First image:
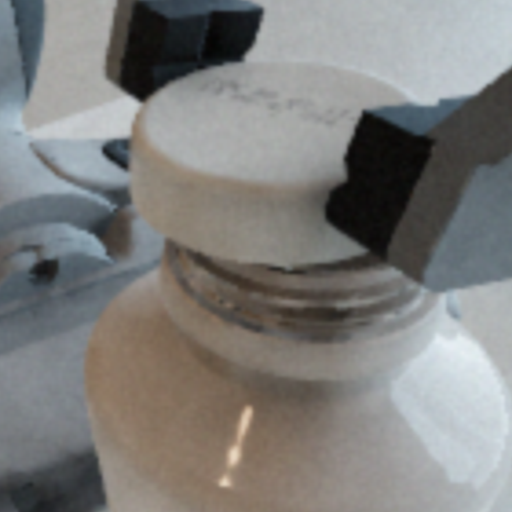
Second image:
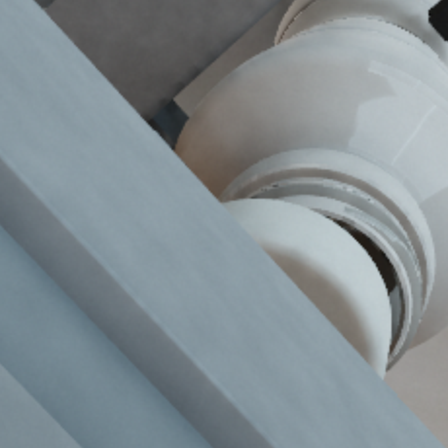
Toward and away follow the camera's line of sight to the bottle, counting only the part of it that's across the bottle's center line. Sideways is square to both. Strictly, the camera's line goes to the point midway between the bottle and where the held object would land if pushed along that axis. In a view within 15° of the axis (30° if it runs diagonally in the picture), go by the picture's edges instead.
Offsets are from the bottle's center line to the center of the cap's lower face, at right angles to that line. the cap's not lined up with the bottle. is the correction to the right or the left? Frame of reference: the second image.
to the right
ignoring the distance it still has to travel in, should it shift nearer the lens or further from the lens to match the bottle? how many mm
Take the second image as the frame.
nearer the lens, 2.0 mm
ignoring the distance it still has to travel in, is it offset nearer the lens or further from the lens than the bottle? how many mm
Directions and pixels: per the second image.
further from the lens, 2.0 mm
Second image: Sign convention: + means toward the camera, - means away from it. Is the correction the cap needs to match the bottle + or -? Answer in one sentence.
The correction is +.
